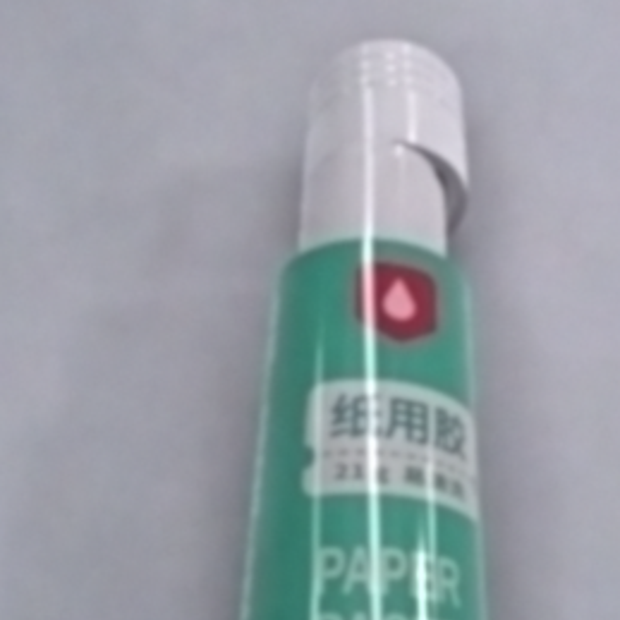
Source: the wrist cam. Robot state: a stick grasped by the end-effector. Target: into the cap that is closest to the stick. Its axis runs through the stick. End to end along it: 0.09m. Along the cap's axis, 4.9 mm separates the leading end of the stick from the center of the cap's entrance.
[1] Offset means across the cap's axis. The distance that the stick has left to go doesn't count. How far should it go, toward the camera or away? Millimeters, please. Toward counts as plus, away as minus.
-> -9.0 mm
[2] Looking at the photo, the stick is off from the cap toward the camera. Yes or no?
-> Yes
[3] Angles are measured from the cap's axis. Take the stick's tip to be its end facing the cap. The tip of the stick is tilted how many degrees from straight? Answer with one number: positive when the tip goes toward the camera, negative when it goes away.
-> +6°
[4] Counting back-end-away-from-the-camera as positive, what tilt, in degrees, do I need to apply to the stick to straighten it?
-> -6 degrees
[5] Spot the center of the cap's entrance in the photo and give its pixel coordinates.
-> (385, 203)
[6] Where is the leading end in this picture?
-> (373, 182)
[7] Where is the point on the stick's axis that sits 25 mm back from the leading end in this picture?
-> (370, 334)
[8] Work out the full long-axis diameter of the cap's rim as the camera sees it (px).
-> 138 px
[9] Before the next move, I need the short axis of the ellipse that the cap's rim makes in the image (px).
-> 99 px
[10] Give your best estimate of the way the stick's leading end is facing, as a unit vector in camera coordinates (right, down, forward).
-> [0.02, -0.80, 0.60]
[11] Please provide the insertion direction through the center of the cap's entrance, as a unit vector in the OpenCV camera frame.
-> [0.01, -0.73, 0.68]
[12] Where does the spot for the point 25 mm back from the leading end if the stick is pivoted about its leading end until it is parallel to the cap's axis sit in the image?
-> (371, 321)
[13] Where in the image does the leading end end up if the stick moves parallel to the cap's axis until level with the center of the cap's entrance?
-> (374, 159)
